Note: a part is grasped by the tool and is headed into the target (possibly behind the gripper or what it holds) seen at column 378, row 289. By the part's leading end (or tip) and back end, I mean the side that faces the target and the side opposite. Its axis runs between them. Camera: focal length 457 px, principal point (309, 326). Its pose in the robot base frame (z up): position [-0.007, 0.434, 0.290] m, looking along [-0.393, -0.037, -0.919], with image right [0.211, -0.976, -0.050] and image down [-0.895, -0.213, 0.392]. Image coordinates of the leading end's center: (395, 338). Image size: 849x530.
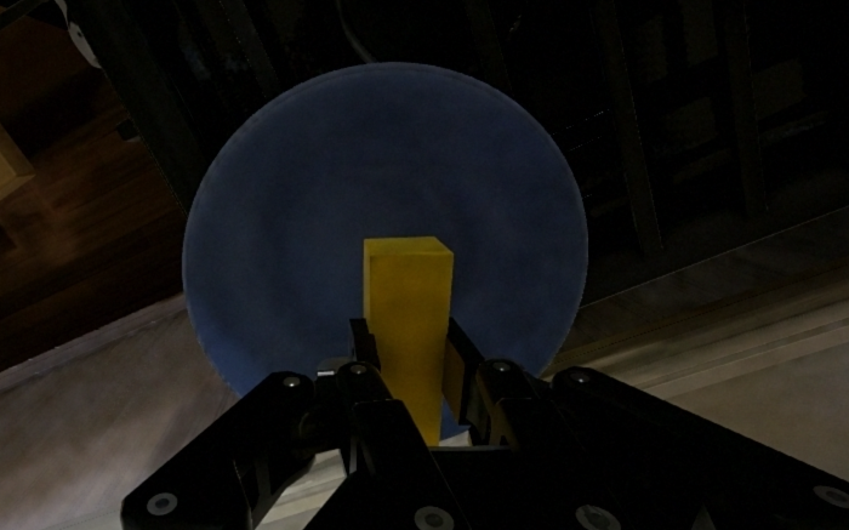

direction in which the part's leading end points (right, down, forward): [0.04, -0.37, 0.93]
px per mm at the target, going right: 2.4
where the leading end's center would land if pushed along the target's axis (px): (390, 319)
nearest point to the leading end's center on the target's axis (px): (383, 306)
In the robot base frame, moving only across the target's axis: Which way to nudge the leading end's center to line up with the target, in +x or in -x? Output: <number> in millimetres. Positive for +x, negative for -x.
12.2
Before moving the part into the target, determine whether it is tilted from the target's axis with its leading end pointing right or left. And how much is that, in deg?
1° left
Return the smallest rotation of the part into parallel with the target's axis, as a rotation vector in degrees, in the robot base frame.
[0, -1, 0]
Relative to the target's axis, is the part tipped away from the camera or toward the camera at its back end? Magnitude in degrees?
1° toward
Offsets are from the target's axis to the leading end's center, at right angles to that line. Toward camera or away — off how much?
14.9 mm away from the camera.
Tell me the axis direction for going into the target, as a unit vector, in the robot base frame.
[0.00, 0.00, -1.00]
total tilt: 1°
